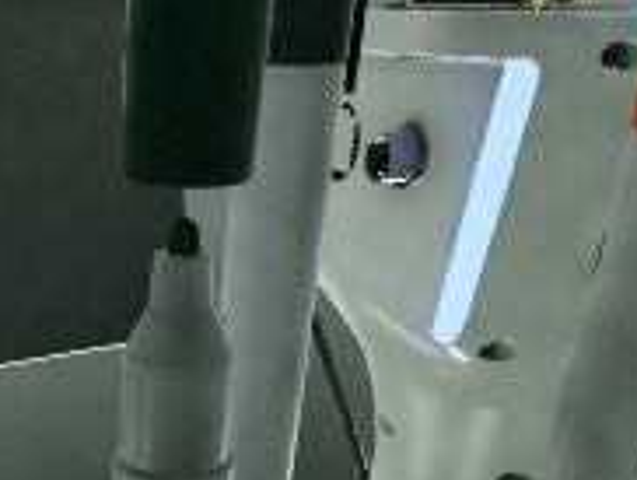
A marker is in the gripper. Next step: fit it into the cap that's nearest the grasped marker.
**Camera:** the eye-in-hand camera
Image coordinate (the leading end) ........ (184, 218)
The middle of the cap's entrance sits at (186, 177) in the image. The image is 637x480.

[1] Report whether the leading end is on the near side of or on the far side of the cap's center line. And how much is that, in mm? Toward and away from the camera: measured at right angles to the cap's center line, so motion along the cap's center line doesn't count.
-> Unclear from this view: somewhere between 13.0 mm to the near side and 1.0 mm to the near side. I'd look again from closer, or from another side.
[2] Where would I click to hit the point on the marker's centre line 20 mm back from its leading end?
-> (177, 383)
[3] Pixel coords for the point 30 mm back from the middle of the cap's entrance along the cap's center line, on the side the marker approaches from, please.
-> (172, 420)
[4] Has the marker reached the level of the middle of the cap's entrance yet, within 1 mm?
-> no
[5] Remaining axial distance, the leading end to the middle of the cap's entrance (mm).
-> 4.2 mm
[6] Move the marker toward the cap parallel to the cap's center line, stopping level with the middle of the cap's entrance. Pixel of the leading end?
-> (186, 180)
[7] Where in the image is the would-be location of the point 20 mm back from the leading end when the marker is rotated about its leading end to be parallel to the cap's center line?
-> (175, 383)
